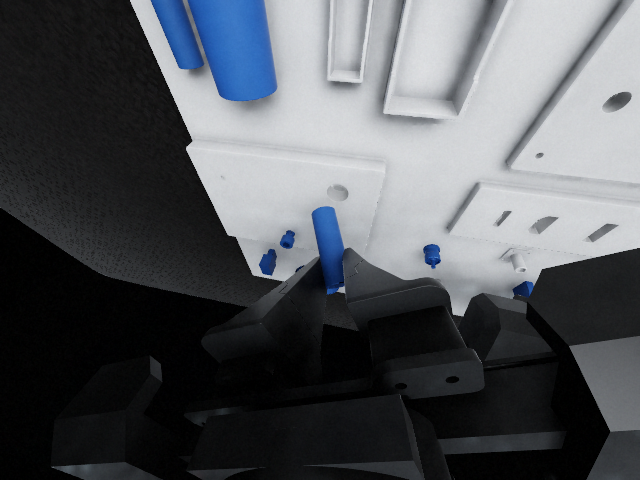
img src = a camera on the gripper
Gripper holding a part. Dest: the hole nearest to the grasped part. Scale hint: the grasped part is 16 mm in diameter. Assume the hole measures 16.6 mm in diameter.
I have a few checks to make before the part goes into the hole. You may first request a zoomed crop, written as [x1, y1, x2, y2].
[240, 150, 410, 320]
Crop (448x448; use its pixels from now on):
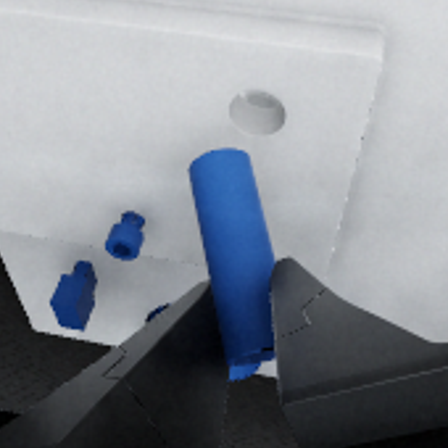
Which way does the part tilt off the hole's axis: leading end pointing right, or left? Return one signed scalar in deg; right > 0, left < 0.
-25.0
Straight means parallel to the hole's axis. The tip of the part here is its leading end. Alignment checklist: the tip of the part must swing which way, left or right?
right
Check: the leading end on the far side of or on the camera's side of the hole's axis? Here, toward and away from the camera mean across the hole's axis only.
camera's side
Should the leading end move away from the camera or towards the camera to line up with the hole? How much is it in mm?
away, 8.0 mm
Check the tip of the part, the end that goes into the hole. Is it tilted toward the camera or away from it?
Toward the camera
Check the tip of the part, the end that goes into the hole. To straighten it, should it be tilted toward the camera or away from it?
Away from it
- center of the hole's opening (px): (256, 114)
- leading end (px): (218, 163)
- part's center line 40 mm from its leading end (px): (253, 317)
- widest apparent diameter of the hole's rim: 57 px
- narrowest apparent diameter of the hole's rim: 45 px
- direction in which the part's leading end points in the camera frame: [-0.19, -0.91, 0.36]
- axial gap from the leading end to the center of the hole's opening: 31.2 mm
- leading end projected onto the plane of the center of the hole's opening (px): (241, 87)
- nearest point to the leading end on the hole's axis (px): (237, 191)
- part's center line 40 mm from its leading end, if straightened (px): (180, 295)
